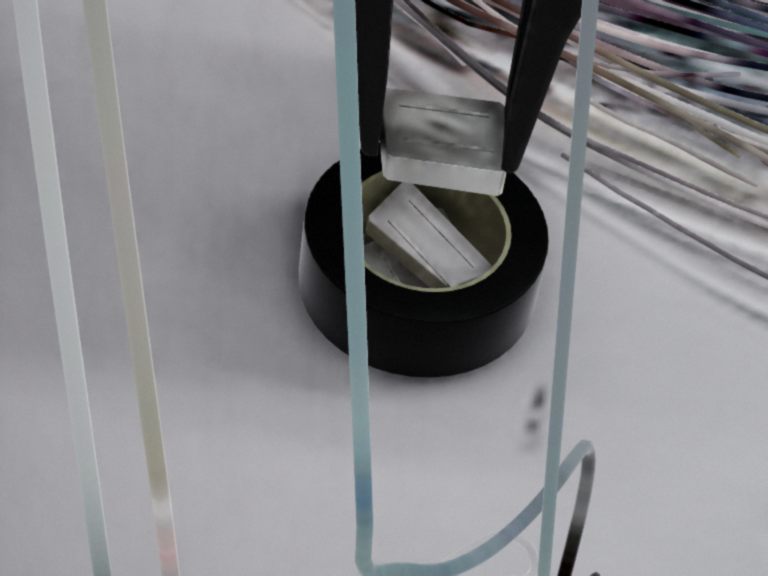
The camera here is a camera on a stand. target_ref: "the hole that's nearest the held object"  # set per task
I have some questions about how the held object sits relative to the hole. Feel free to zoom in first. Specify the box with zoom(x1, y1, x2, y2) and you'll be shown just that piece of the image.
zoom(270, 50, 600, 380)
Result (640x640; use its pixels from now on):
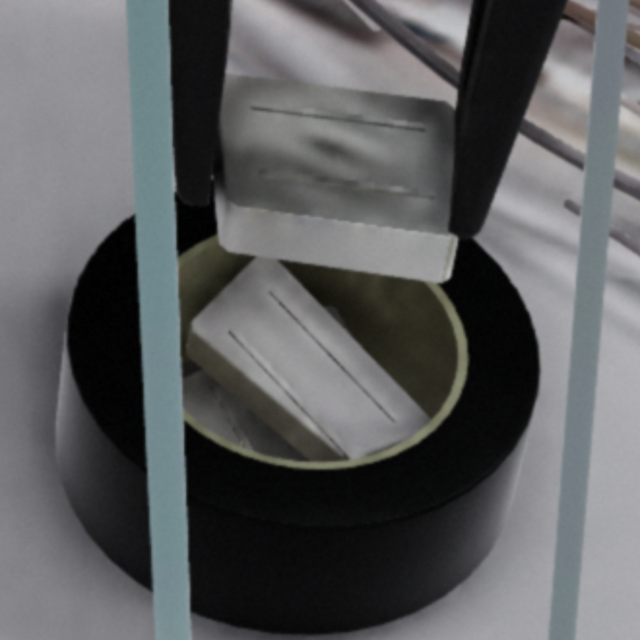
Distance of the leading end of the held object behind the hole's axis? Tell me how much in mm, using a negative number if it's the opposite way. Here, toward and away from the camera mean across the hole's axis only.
-5
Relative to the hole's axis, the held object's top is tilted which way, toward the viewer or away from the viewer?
Toward
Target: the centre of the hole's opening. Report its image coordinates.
(304, 341)
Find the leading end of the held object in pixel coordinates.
(326, 202)
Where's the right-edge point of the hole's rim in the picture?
(458, 367)
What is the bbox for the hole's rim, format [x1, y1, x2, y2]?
[151, 227, 456, 461]
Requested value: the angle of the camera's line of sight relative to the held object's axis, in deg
41.8 deg
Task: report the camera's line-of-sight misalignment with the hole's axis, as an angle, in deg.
41.8 deg
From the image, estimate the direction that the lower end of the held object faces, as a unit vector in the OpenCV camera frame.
[-0.09, 0.61, 0.79]
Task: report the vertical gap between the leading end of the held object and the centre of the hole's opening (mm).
30 mm
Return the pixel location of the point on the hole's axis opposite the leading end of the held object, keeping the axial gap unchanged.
(334, 170)
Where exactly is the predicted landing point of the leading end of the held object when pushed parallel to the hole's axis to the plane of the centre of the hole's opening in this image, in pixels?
(297, 373)
